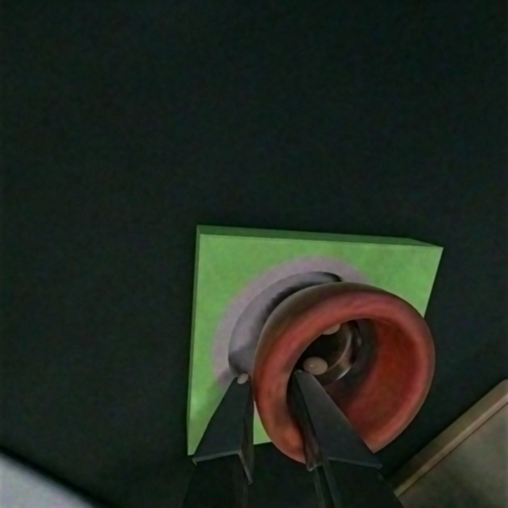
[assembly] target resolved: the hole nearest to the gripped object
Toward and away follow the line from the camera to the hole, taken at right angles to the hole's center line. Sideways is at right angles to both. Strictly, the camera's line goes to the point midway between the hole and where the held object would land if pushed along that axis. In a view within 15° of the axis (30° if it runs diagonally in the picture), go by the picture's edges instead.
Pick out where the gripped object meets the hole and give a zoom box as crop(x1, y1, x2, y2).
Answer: crop(140, 180, 450, 490)
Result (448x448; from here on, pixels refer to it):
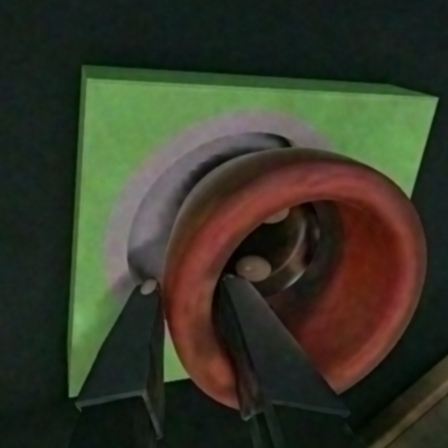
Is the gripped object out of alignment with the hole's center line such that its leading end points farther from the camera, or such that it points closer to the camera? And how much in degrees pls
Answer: 3.1° farther
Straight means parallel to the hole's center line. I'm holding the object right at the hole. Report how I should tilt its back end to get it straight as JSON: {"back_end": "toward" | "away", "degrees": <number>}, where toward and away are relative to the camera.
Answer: {"back_end": "away", "degrees": 3.1}
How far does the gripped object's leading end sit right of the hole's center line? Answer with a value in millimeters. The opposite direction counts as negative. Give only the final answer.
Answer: 5.0
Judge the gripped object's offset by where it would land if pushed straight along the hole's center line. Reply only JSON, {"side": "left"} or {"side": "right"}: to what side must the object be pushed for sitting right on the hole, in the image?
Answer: {"side": "left"}
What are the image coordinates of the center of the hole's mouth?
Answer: (237, 237)
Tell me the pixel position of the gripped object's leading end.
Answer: (252, 231)
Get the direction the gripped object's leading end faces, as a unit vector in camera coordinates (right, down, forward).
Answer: [-0.24, -0.21, 0.95]
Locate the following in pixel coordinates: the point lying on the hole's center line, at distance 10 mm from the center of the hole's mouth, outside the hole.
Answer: (251, 256)
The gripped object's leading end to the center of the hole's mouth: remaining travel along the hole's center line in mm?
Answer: 2.5 mm
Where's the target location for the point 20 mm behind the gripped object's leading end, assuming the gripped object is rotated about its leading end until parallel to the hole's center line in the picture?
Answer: (286, 272)
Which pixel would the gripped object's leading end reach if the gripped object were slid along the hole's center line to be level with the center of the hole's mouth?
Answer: (249, 226)
